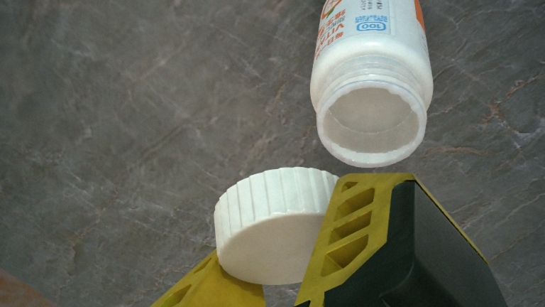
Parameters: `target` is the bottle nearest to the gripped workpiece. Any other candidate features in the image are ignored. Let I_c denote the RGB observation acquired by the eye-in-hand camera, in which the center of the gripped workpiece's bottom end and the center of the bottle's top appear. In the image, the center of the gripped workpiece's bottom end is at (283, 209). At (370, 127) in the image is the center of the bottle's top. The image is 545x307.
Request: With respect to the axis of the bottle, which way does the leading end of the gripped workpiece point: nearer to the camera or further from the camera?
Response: nearer
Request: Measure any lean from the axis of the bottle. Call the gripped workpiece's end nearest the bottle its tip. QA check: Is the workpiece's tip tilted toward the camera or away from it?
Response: The tip is tilted 12° toward the camera.
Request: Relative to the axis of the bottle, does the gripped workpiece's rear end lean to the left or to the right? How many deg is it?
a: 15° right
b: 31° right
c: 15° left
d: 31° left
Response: a
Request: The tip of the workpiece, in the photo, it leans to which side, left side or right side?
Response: left
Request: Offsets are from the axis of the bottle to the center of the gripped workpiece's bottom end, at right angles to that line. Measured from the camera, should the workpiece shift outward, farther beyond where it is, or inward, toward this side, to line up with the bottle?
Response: Inward
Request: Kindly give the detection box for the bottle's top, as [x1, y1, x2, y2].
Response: [316, 81, 425, 168]
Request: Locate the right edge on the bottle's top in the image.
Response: (426, 132)
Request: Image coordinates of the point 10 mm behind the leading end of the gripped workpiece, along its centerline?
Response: (288, 238)
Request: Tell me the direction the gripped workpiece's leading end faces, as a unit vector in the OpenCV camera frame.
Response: [-0.12, -0.77, 0.62]
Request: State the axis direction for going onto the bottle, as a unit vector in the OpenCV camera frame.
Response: [0.13, -0.63, 0.76]
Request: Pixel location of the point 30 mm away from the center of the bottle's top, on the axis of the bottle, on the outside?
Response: (370, 189)
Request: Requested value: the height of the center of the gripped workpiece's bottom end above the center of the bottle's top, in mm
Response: 33.4
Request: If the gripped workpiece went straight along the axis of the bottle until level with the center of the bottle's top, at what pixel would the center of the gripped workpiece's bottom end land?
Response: (294, 141)
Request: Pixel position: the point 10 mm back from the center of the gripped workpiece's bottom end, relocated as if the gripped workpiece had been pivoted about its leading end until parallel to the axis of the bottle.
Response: (279, 234)
